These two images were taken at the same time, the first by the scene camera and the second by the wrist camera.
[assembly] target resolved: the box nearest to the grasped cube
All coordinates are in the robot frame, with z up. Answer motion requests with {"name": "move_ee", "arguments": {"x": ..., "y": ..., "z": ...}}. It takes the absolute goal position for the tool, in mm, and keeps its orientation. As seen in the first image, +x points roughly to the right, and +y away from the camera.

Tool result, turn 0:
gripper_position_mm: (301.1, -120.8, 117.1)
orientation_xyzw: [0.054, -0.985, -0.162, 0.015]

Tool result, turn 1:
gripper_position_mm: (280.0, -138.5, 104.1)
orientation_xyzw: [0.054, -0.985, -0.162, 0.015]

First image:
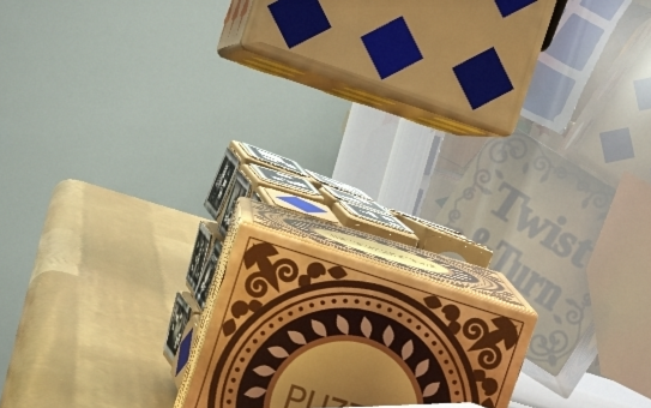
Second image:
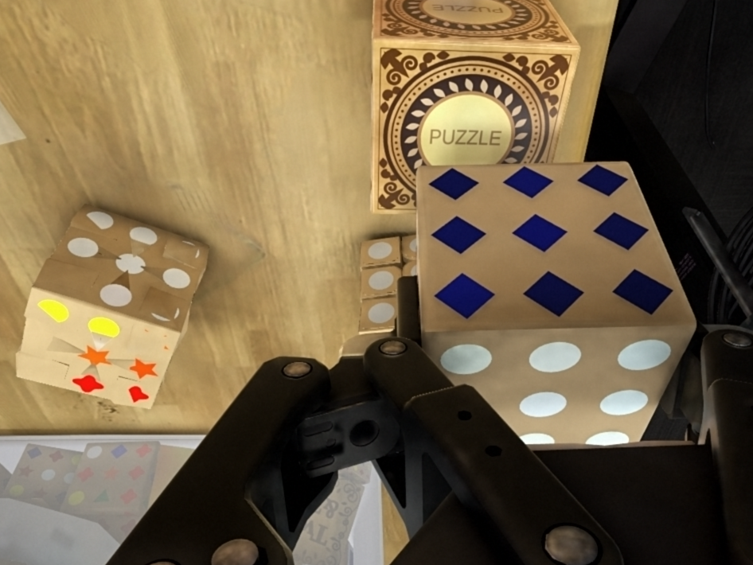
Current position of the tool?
(280.0, -138.5, 104.1)
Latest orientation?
[0.054, -0.985, -0.162, 0.015]
